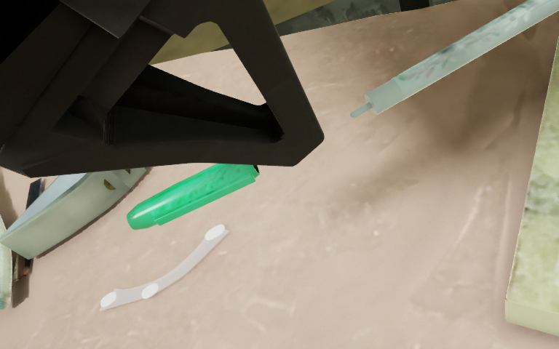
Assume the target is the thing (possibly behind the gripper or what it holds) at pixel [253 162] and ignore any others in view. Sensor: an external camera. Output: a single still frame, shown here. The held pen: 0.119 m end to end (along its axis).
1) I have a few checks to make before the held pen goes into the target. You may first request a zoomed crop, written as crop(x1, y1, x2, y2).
crop(240, 0, 490, 250)
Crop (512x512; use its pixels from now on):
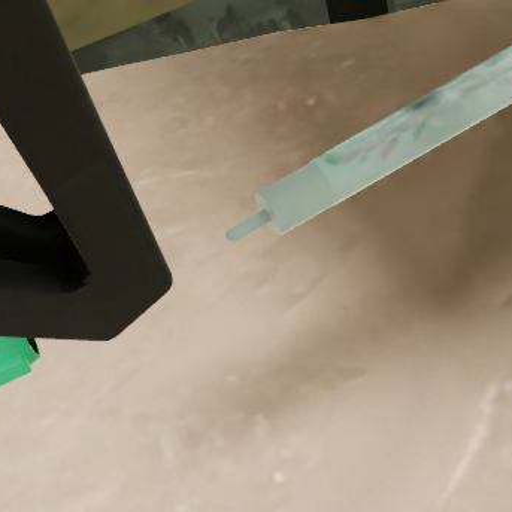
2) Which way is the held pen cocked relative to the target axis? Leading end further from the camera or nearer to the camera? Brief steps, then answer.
If it were straight, the held pen would be seen about 95° from end-on
It's seen about 101° from end-on
Its tail end leans 101 - 95 = 6° further from the camera, so its leading end points nearer to the camera
Answer: nearer
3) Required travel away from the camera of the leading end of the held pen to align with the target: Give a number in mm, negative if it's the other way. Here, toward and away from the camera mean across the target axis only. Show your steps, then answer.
Leading end at (226, 238), target at (27, 333)
Gap along the axis ≈ 33.8 mm
Pushed straight in, it lands at (26, 335)
Its miss has a component of 2.5 px nearer to the camera
Scale that way ≈ 0.96 px/mm
Offset = 2.5 / 0.96 = 2.6 mm
Answer: 2.6
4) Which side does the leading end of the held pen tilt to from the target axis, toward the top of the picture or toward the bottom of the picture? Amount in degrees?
down, 4 degrees
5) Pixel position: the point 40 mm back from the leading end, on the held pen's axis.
(458, 104)
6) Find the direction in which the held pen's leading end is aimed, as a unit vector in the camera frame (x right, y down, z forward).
[-0.87, 0.50, 0.02]
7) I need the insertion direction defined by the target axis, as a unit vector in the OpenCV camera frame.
[-0.90, 0.43, 0.11]
